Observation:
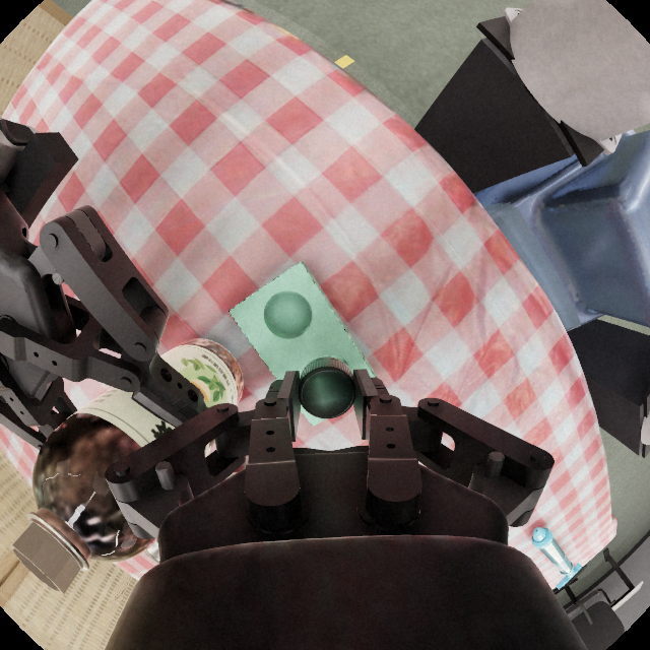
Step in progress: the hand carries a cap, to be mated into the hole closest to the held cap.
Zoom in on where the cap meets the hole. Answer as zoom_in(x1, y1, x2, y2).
zoom_in(250, 310, 370, 430)
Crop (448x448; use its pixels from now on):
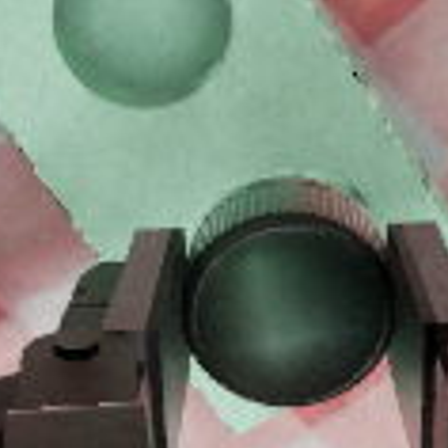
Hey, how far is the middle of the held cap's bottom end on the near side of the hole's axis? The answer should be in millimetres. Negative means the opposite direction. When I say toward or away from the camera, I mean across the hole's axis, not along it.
+9.3
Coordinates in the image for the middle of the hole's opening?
(299, 250)
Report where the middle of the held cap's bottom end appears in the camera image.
(287, 269)
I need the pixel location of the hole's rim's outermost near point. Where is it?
(296, 168)
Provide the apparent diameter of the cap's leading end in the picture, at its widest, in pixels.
200 px
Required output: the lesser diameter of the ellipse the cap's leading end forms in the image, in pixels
183 px
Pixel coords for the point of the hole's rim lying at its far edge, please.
(301, 328)
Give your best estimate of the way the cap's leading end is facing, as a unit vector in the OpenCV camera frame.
[-0.01, -0.19, 0.98]
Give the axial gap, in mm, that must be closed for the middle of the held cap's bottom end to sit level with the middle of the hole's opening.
29.8 mm
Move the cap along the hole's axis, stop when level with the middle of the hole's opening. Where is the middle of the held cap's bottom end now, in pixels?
(286, 201)
